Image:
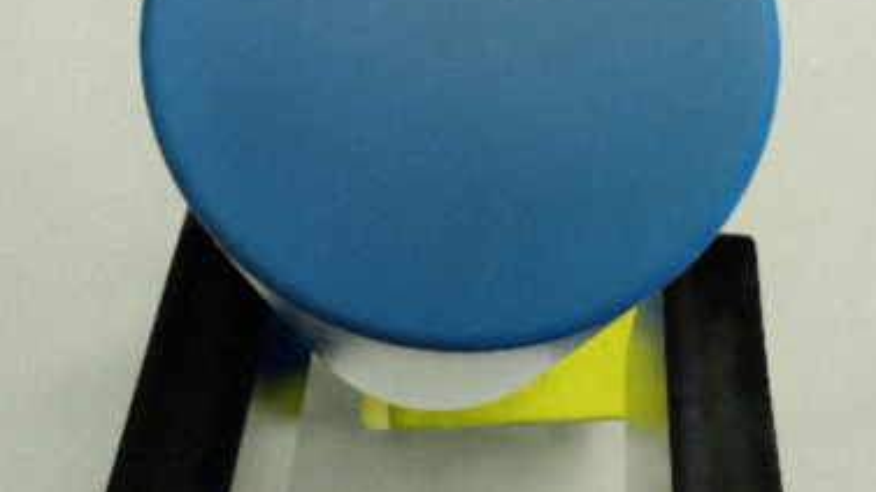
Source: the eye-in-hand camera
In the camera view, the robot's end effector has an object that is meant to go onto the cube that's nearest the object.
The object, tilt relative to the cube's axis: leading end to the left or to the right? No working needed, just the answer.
right
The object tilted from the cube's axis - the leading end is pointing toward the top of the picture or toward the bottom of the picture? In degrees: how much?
1° down
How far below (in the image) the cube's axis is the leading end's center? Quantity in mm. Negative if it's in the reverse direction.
-2
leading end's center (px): [442, 244]
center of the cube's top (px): [529, 277]
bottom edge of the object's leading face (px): [439, 411]
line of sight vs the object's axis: 10°
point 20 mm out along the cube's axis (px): [582, 250]
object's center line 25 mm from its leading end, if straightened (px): [494, 198]
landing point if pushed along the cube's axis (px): [434, 251]
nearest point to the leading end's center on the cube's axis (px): [540, 271]
